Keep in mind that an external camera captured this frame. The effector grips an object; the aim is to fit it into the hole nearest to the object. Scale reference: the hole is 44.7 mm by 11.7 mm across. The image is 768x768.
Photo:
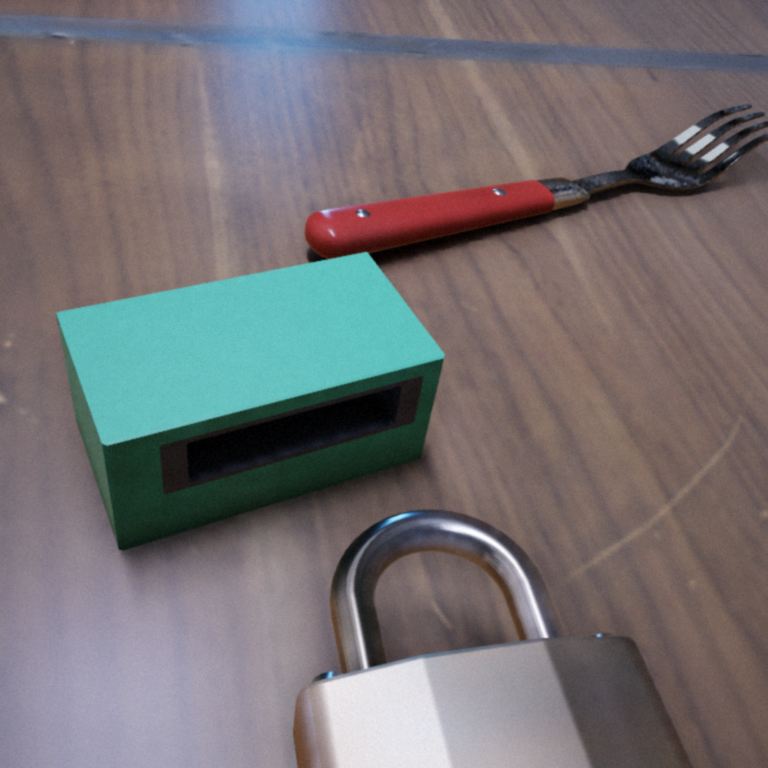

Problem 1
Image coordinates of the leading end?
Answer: (415, 514)
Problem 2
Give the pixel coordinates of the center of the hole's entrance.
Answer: (298, 433)
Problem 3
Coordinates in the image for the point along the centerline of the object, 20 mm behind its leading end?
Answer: (444, 613)
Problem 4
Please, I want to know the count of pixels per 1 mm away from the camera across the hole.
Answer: 3.1
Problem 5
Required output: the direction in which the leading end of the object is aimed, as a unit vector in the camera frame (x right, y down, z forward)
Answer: [-0.21, -0.69, 0.70]
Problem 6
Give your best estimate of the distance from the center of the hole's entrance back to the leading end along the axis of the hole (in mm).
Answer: 30
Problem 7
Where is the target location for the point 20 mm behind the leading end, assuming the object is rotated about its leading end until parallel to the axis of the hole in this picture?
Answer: (472, 607)
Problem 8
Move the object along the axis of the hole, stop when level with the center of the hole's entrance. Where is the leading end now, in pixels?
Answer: (344, 400)
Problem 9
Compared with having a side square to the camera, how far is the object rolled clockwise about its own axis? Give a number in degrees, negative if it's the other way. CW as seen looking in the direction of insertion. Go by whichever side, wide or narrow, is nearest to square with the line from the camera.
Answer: 18
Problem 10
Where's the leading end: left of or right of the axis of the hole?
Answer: Right
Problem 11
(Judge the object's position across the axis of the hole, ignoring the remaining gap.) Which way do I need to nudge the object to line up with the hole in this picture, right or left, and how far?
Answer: Left, 11 mm
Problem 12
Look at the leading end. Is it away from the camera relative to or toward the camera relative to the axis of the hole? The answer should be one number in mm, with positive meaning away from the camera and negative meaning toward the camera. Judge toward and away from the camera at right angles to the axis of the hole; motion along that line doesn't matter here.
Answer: -2
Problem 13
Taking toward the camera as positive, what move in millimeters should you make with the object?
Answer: -2 mm
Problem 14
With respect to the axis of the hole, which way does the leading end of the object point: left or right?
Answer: Right
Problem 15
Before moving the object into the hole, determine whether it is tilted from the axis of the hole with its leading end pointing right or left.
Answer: Right
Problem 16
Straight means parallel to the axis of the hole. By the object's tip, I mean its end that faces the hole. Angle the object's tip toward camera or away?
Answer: toward
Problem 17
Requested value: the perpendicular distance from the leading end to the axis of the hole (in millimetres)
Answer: 11
